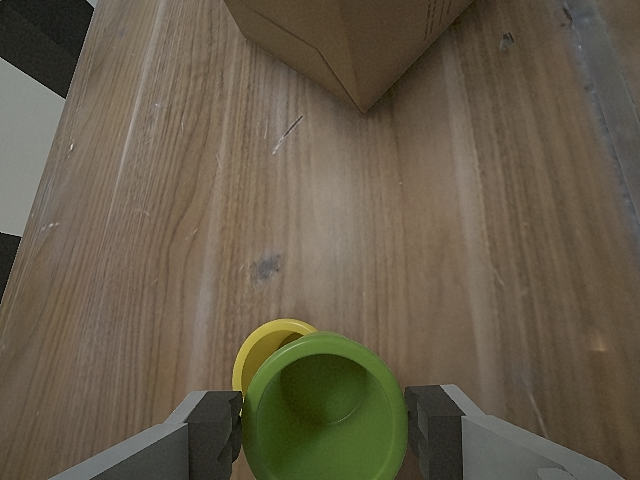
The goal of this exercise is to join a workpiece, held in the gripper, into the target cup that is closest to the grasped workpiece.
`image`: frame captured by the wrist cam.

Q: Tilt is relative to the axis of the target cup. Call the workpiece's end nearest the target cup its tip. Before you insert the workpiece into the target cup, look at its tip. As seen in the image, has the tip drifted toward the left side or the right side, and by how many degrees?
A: The left side, 14 degrees
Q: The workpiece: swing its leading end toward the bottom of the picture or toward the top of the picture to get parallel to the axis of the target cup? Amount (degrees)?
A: Down, 9°
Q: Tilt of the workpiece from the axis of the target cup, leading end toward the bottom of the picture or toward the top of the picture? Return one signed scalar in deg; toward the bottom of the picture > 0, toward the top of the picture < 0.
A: -9
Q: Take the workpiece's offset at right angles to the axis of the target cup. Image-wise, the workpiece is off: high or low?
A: High
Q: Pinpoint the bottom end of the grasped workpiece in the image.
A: [323, 377]
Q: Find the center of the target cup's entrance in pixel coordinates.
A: [282, 379]
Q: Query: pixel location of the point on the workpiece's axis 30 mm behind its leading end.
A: [324, 414]
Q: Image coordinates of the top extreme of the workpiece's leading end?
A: [323, 330]
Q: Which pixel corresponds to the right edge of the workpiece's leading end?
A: [368, 375]
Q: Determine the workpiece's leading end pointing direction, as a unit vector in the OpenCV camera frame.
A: [0.01, 0.11, 0.99]
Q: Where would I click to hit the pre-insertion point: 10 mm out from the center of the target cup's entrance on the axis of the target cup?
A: [274, 385]
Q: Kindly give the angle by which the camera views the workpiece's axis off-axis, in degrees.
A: 21°
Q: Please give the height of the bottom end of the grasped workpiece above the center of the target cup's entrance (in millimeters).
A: 5.9 mm
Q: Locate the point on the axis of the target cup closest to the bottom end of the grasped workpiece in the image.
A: [277, 383]
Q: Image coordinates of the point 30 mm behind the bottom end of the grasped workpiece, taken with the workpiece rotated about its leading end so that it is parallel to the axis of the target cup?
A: [301, 398]
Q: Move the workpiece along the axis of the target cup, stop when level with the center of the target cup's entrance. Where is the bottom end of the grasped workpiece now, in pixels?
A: [326, 374]
